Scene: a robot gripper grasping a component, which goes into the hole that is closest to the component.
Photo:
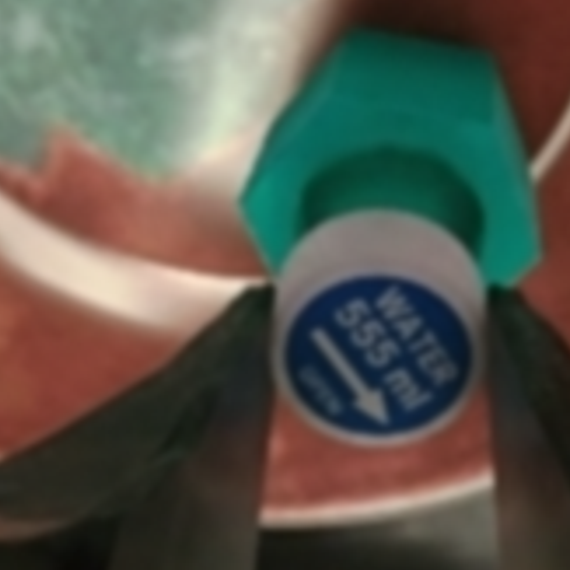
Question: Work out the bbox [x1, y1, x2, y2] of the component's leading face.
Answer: [276, 210, 483, 392]
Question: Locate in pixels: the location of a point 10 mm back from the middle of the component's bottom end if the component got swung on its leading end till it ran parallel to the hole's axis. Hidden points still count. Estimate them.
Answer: (373, 347)
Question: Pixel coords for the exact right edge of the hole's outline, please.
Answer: (484, 245)
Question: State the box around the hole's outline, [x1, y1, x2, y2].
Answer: [293, 144, 485, 311]
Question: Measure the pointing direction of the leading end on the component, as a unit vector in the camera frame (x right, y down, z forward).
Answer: [0.00, -0.41, 0.91]
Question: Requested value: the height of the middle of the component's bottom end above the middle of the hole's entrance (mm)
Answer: 18.4 mm
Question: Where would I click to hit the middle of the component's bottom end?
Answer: (379, 305)
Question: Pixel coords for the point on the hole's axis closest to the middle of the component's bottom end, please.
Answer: (379, 296)
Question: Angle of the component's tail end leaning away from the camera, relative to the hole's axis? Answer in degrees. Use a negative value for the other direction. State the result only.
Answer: -7
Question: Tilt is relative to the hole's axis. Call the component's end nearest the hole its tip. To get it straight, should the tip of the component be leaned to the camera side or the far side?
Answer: Lean it 7° to the camera side.
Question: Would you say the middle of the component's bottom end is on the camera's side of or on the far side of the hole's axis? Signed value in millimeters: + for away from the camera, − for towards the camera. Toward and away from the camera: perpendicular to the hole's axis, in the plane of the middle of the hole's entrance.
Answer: 1.5
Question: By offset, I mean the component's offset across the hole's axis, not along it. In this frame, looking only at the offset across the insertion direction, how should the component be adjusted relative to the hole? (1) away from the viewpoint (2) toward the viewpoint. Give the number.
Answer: 2
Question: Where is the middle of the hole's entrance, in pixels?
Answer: (388, 231)
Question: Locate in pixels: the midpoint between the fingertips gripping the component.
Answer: (379, 281)
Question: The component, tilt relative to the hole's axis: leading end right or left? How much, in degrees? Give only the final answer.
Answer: Left, 3°
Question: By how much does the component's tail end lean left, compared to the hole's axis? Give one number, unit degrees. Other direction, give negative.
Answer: -3
